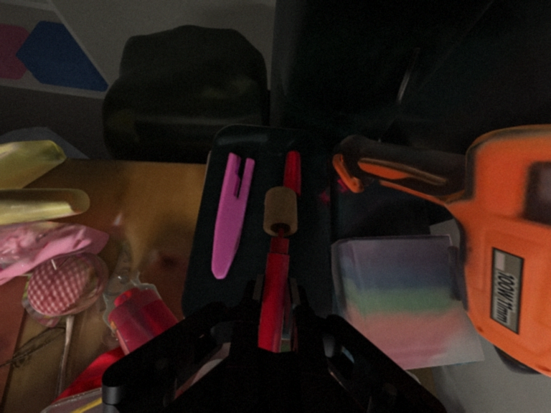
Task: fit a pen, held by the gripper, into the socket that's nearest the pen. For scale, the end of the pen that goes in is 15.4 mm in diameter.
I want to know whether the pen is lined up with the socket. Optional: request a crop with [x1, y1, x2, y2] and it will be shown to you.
[230, 200, 340, 310]
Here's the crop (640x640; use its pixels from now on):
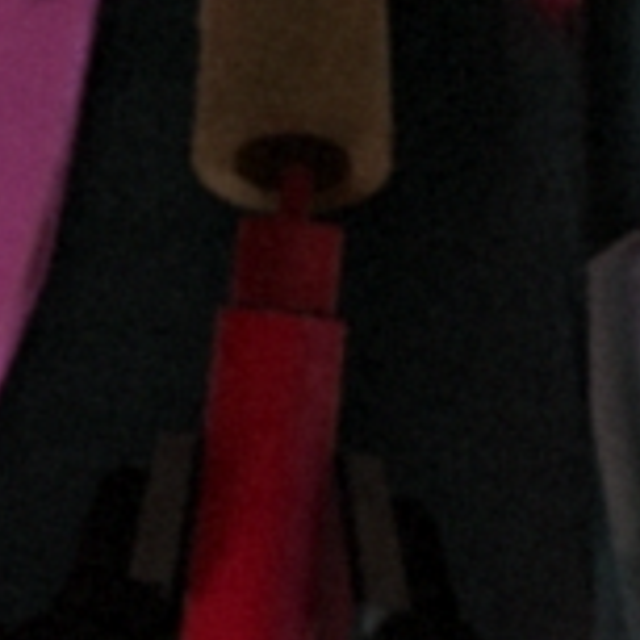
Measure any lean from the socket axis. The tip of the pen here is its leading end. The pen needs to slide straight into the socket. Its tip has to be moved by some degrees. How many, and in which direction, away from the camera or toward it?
25 degrees, away from the camera.
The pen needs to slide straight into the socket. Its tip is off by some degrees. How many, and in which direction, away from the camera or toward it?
25 degrees, toward the camera.
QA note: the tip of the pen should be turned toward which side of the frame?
Left
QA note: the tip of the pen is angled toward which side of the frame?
Right
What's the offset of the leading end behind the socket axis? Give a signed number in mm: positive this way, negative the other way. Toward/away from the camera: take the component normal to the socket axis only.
-1.7
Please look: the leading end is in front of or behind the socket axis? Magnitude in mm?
in front, 1.7 mm
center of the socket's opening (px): (291, 165)
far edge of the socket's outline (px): (291, 195)
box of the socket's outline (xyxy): [232, 132, 352, 195]
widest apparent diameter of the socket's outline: 120 px
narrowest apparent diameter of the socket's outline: 63 px
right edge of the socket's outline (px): (353, 166)
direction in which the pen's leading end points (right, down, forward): [0.11, -0.97, 0.21]
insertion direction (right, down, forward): [0.03, -0.80, 0.60]
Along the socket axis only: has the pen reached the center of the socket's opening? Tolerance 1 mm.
yes
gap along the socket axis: 0.9 mm
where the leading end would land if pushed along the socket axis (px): (297, 159)
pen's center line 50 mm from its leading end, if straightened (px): (291, 508)
